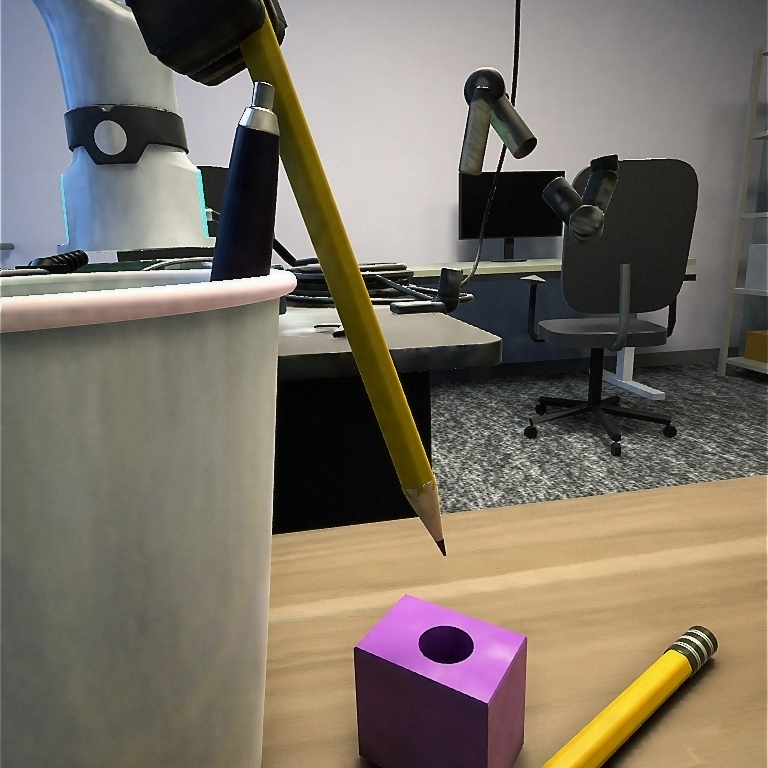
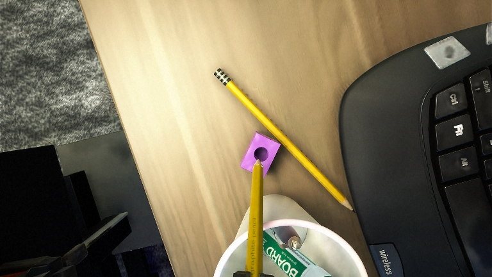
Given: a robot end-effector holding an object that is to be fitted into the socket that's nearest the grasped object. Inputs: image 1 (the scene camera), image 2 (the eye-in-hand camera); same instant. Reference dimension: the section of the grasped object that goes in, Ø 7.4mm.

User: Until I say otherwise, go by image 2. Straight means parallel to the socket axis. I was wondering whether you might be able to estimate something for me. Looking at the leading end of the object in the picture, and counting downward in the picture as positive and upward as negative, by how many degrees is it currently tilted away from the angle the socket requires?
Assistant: -18°
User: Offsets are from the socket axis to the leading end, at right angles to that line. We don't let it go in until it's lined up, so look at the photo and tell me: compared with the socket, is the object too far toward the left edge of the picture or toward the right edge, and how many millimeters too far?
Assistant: Toward the left edge, 2.8 mm
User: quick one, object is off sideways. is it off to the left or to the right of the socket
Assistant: to the left
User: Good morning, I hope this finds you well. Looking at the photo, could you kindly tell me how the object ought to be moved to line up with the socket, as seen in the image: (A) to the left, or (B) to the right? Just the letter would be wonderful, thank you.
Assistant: B
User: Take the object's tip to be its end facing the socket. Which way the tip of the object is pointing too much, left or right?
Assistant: It points too much to the right.
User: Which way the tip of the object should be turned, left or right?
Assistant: It should be turned to the left.
